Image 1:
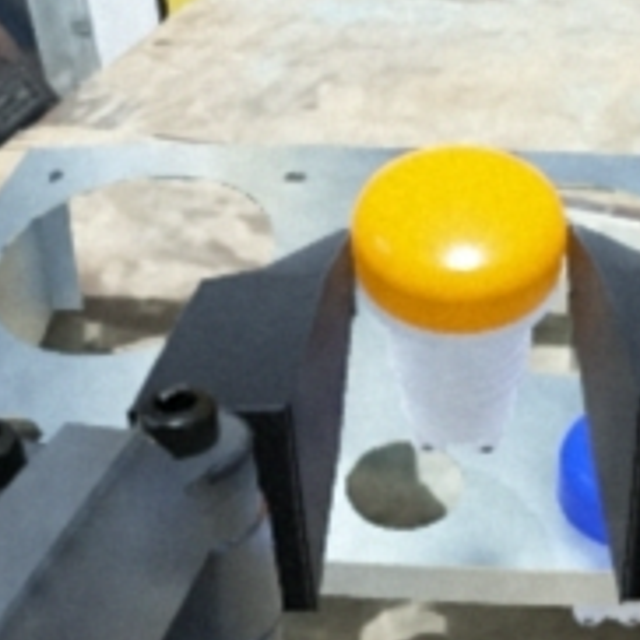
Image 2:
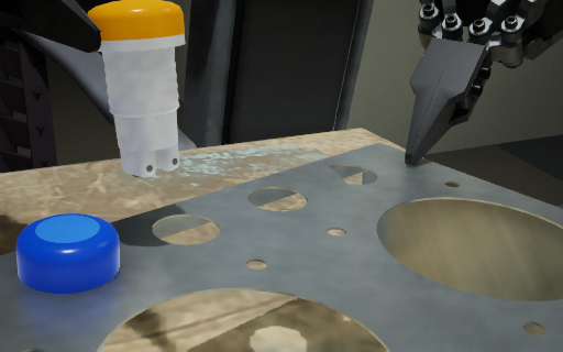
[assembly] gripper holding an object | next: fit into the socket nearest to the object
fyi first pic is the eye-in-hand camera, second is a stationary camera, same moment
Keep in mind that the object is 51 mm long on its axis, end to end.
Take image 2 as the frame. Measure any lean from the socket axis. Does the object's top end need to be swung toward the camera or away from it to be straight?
The top end needs to be swung toward the camera.

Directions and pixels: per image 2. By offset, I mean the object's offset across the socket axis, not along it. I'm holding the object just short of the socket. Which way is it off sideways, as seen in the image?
Left.

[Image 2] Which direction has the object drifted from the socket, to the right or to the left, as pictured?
It has drifted to the left.

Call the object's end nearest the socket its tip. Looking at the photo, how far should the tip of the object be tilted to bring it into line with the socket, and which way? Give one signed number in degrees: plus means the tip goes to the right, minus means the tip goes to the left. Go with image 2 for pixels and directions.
-6°

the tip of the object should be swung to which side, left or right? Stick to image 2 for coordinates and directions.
left

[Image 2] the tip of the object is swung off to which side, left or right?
right

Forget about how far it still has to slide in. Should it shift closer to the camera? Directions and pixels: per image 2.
No
